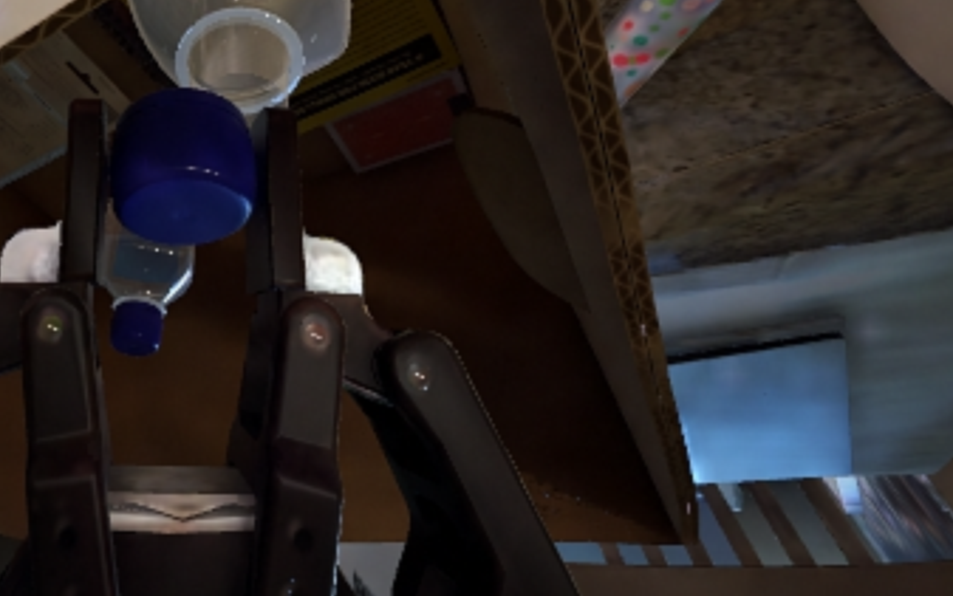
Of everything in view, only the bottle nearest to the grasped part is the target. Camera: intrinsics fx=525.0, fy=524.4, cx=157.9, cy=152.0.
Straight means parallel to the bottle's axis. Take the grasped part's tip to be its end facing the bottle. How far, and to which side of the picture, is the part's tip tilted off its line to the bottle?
6° to the left

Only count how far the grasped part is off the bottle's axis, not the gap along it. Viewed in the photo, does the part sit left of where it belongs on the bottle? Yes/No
Yes

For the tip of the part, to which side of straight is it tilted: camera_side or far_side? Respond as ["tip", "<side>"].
["tip", "camera_side"]

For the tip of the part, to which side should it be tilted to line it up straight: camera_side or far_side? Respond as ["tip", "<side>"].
["tip", "far_side"]
